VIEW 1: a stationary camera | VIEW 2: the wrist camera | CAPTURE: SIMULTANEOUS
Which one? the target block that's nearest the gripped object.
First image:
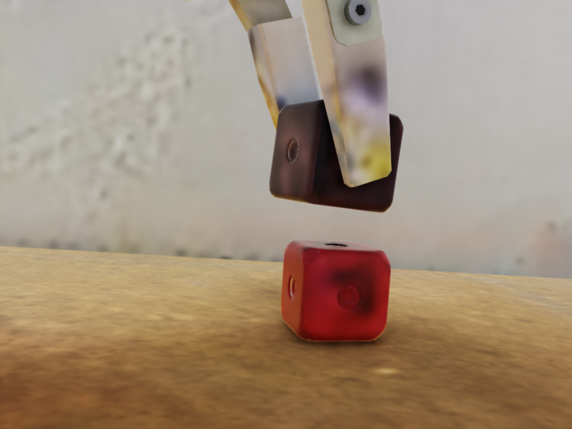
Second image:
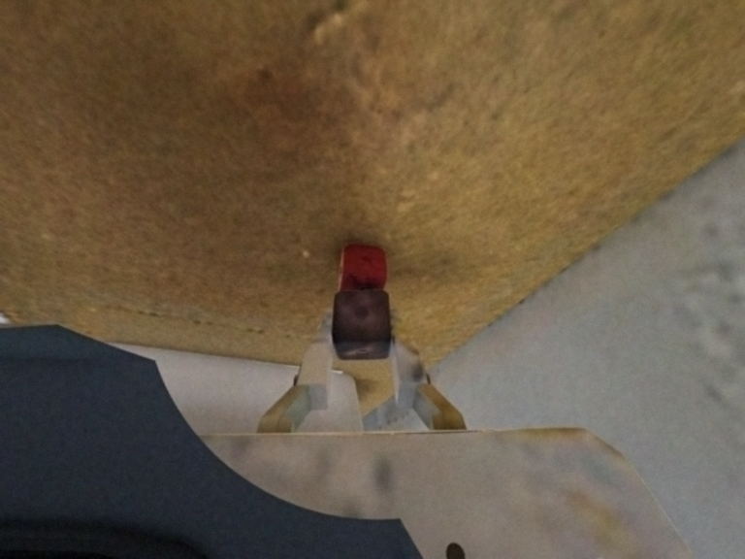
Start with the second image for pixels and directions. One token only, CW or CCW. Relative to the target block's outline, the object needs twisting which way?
CW
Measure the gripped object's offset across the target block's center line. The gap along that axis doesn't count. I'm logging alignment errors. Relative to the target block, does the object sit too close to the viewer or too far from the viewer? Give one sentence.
It sits too close to the viewer.
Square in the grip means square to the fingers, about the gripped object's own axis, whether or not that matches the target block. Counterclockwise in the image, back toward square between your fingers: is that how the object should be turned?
No
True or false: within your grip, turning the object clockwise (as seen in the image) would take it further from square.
False
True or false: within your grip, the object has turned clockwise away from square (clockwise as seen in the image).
False
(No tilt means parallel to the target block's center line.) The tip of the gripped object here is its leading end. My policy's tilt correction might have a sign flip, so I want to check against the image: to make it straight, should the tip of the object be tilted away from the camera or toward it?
The tip should be tilted away from the camera.
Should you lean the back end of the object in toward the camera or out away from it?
toward
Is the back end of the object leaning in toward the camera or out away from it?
away
